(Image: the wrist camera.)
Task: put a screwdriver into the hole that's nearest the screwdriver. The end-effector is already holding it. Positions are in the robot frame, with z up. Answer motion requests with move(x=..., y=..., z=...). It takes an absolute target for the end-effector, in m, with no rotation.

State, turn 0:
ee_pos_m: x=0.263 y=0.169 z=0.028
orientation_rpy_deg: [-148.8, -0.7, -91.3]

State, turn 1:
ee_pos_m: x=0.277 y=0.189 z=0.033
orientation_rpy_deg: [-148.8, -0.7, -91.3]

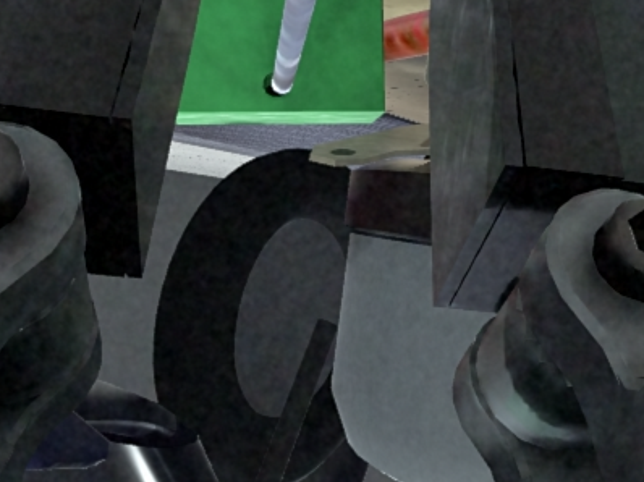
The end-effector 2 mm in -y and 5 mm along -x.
move(x=0.272, y=0.187, z=0.033)
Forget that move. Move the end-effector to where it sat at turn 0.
move(x=0.263, y=0.169, z=0.028)
